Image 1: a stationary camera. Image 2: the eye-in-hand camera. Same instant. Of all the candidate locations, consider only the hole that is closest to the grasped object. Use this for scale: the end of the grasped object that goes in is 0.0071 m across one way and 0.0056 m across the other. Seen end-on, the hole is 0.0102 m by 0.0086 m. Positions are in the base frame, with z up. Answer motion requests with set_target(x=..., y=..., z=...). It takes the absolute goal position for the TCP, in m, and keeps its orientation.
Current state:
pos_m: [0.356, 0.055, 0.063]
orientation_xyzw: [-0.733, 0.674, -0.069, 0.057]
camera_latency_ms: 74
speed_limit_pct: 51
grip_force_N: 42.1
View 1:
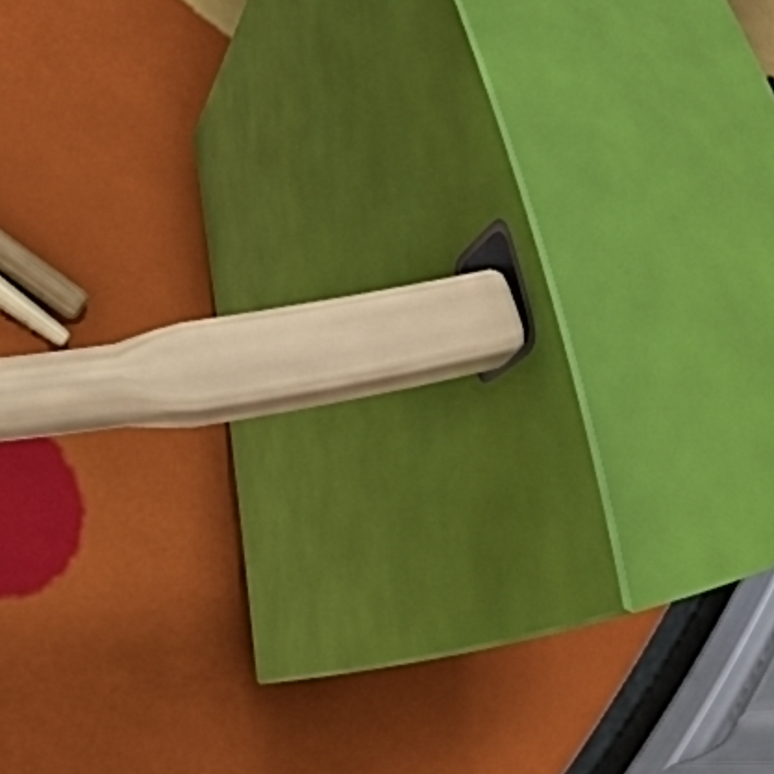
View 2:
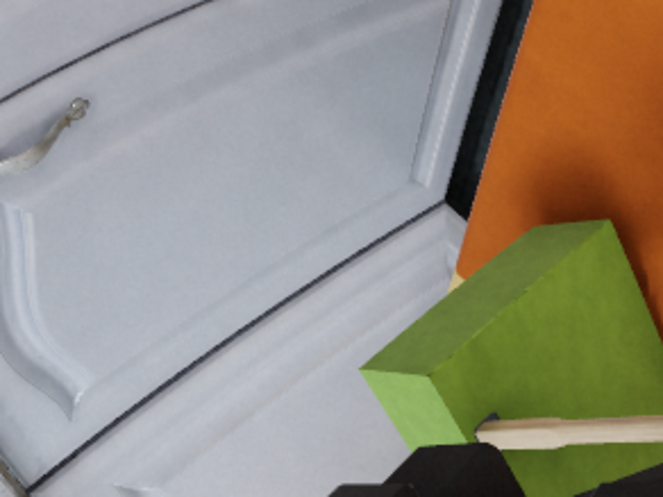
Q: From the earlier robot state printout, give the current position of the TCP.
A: [0.356, 0.055, 0.063]

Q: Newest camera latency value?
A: 74 ms

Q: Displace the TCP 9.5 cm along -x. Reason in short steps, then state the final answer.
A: Now at [0.356, 0.055, 0.063]
Move by [-0.095, 0.000, 0.000]
x: 0.356 - 0.095 = 0.261
y: 0.055 + 0.000 = 0.055
z: 0.063 + 0.000 = 0.063
Answer: set_target(x=0.261, y=0.055, z=0.063)
